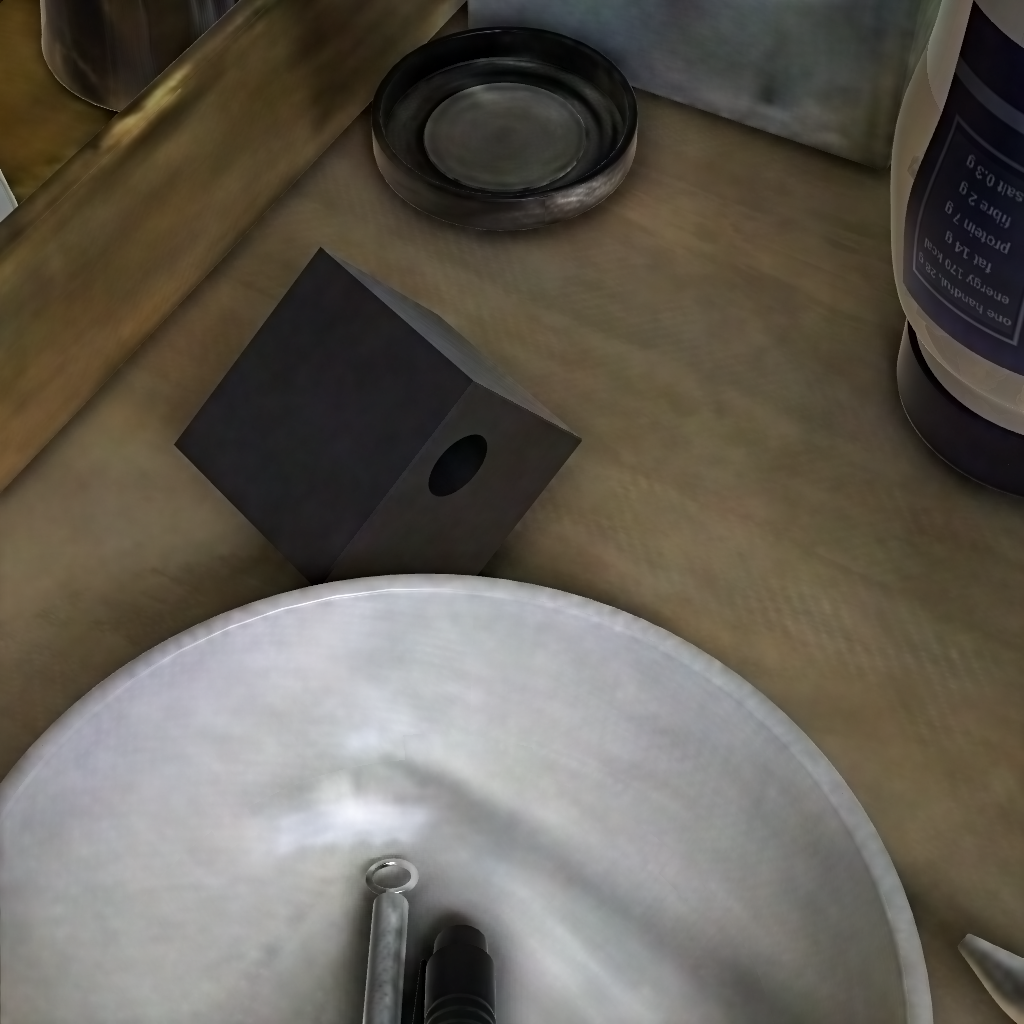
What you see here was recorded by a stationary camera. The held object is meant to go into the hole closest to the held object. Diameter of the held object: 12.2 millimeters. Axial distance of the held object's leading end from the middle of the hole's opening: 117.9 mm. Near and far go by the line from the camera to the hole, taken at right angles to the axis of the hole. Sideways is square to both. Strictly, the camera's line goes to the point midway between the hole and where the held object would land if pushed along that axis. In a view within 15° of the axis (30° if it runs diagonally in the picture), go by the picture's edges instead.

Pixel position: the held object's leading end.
[962, 939]
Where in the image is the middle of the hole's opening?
[458, 465]
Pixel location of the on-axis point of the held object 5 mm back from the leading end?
[989, 962]
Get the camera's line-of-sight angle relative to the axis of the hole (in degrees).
60
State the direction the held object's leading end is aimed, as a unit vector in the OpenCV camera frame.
[-0.74, -0.61, 0.29]
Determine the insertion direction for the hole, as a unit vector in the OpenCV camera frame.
[-0.65, -0.60, 0.47]
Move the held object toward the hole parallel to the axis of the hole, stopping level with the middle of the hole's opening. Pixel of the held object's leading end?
[456, 475]
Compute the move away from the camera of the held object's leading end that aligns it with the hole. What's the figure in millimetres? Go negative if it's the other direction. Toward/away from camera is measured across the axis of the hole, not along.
-1.9
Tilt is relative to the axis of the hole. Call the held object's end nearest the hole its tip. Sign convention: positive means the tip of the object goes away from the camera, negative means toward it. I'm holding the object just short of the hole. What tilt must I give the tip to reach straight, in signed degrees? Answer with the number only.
11
